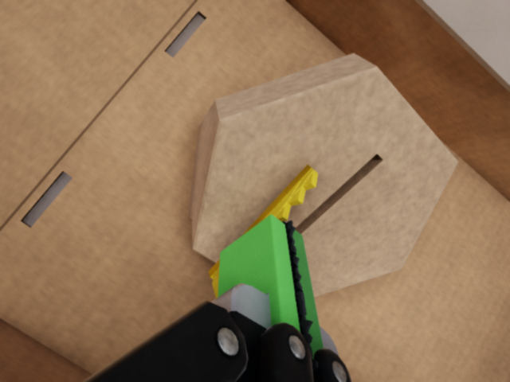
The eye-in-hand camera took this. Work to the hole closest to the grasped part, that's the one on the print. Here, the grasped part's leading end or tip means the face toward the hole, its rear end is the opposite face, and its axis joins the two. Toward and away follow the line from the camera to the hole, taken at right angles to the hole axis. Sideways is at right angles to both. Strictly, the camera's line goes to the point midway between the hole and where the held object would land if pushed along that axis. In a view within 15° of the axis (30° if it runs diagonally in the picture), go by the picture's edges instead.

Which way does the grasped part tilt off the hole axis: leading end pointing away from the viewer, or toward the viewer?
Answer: away

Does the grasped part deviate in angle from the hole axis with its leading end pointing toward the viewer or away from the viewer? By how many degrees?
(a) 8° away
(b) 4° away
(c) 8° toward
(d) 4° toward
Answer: b

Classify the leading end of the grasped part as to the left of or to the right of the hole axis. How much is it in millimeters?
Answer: 22.8 mm left

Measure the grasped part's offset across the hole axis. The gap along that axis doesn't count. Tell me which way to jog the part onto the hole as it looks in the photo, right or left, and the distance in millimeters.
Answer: Right, 22.8 millimeters

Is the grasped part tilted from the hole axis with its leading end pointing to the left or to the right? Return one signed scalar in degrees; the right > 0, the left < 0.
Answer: -8

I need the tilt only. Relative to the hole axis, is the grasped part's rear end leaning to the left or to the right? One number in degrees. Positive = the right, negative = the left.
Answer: 8

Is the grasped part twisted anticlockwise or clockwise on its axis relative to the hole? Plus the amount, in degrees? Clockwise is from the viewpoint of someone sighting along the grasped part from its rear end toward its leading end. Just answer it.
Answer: 1° clockwise

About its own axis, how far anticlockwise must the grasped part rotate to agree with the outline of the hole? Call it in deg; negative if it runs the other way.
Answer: 1
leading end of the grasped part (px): (259, 221)
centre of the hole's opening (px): (325, 206)
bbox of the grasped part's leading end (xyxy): [207, 163, 313, 275]
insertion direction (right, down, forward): [-0.15, -0.50, 0.85]
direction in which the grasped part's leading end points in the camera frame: [-0.25, -0.39, 0.88]
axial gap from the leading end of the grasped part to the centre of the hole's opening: 4.7 mm
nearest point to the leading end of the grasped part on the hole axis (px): (329, 214)
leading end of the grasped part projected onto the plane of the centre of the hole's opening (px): (257, 213)
